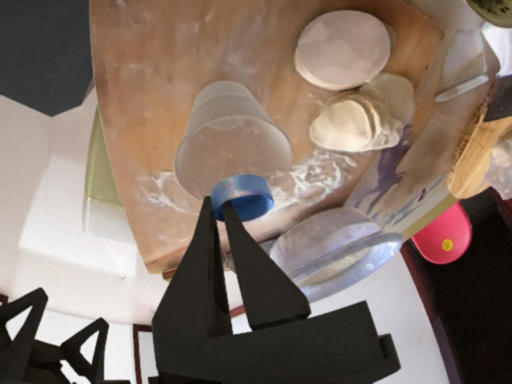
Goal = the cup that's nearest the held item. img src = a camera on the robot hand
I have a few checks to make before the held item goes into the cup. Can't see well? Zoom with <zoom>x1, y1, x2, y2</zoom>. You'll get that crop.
<zoom>150, 30, 370, 250</zoom>
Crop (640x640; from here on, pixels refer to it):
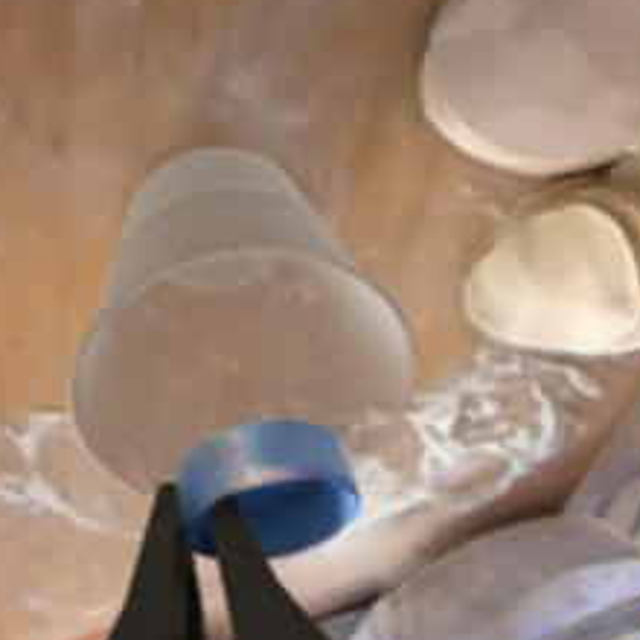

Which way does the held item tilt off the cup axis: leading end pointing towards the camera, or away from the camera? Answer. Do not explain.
towards

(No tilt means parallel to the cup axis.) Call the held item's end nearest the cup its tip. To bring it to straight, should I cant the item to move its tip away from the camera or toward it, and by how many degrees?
Tip away from the camera, 10.4°

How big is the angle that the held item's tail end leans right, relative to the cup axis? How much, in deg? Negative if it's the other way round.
0.3
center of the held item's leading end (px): (261,466)
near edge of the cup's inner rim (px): (220,257)
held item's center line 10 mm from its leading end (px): (270,512)
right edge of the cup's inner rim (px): (415,372)
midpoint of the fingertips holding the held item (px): (196,497)
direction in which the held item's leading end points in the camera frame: [-0.20, -0.86, 0.47]
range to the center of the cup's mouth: 14.8 cm
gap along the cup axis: 17.9 mm
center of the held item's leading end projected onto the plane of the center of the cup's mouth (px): (248,401)
